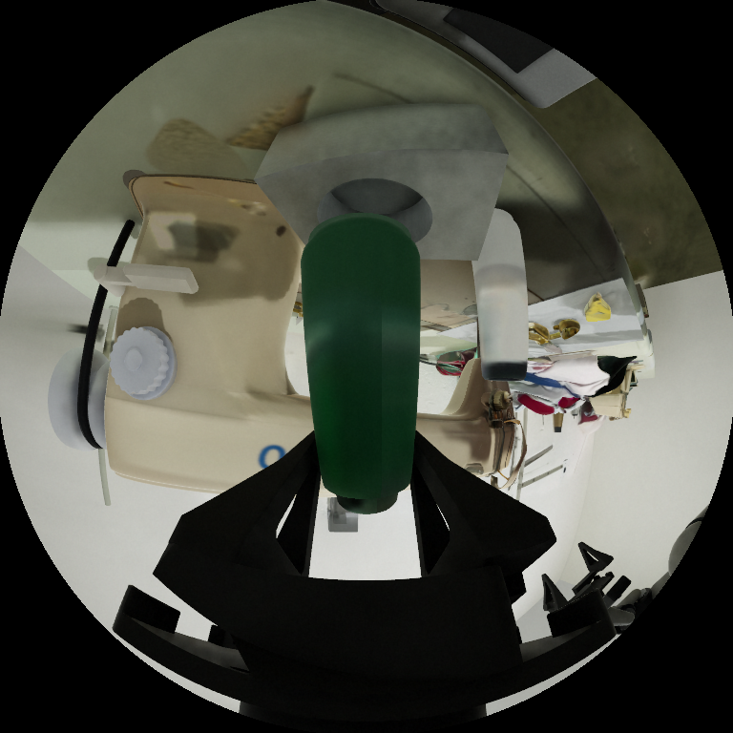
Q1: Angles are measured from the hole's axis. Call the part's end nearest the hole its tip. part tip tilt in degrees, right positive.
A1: -6
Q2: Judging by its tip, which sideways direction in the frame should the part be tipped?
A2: Right
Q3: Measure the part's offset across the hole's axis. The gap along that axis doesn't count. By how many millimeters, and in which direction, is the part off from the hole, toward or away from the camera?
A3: 3 mm away from the camera
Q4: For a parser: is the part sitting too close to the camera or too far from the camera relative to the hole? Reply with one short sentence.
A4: It is too far from the camera.
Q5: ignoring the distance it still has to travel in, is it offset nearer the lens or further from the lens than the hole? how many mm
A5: further from the lens, 3 mm
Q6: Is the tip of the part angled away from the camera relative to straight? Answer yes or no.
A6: no
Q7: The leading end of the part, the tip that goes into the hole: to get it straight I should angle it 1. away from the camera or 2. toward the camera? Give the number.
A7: 1
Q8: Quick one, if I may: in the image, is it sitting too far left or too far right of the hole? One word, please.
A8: left
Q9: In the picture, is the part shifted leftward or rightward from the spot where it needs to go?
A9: It's shifted leftward.
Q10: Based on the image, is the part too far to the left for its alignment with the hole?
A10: Yes
